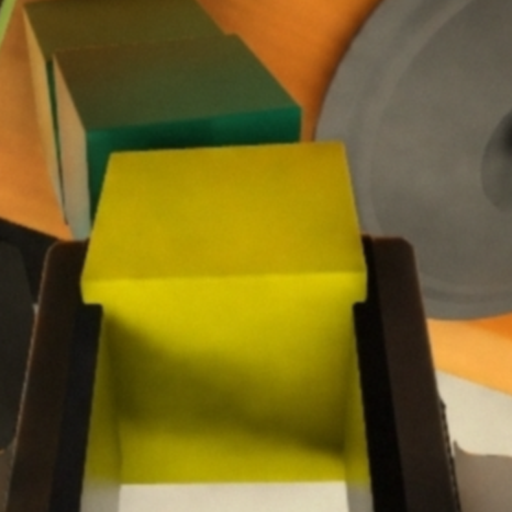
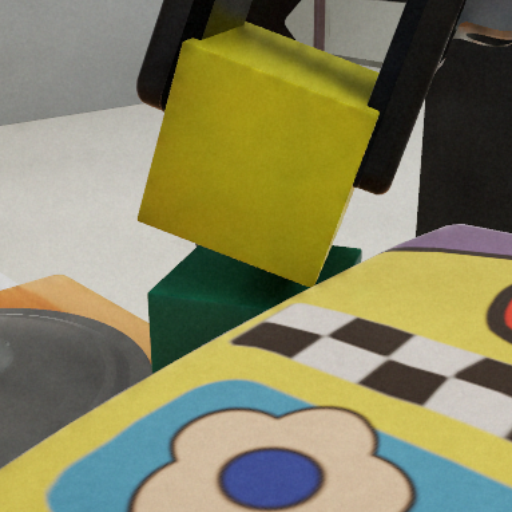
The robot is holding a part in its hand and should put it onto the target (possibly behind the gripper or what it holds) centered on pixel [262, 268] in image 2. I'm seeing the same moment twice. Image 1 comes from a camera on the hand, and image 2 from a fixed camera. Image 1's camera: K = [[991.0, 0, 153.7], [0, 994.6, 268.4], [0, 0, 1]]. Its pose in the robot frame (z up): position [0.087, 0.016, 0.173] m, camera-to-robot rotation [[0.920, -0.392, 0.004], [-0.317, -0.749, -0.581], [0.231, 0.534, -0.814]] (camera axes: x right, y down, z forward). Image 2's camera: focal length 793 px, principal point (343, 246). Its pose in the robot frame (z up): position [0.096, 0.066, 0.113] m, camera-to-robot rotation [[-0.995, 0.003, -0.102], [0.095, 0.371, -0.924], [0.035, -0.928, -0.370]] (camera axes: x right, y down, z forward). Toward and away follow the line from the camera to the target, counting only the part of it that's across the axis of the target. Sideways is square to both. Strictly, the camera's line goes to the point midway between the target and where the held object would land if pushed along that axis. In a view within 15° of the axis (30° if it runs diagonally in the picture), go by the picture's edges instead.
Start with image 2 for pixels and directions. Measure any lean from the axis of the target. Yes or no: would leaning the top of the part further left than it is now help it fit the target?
yes
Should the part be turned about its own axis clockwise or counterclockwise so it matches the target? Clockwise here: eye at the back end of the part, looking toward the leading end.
Clockwise
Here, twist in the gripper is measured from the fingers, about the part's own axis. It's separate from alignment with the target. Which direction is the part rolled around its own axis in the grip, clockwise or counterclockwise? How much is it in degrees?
1 deg counterclockwise
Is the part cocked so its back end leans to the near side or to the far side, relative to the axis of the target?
Near side
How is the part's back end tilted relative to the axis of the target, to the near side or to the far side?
Near side
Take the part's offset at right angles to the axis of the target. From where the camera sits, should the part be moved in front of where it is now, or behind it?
in front
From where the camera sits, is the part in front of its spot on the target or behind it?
behind
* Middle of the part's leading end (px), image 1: (230, 246)
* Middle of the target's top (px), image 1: (196, 216)
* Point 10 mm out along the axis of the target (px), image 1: (216, 254)
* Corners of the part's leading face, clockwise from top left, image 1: (109, 150), (343, 140), (339, 332), (133, 337)
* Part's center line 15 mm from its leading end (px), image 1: (229, 314)
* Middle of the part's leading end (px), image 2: (249, 221)
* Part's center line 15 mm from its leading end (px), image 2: (275, 140)
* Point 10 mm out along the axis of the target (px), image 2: (262, 212)
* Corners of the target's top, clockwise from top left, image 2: (144, 291), (212, 230), (364, 247), (325, 316)
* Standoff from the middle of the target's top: 8.0 mm
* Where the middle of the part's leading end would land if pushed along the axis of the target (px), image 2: (249, 265)
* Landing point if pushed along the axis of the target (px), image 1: (213, 216)
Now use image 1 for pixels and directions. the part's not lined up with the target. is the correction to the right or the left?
to the left
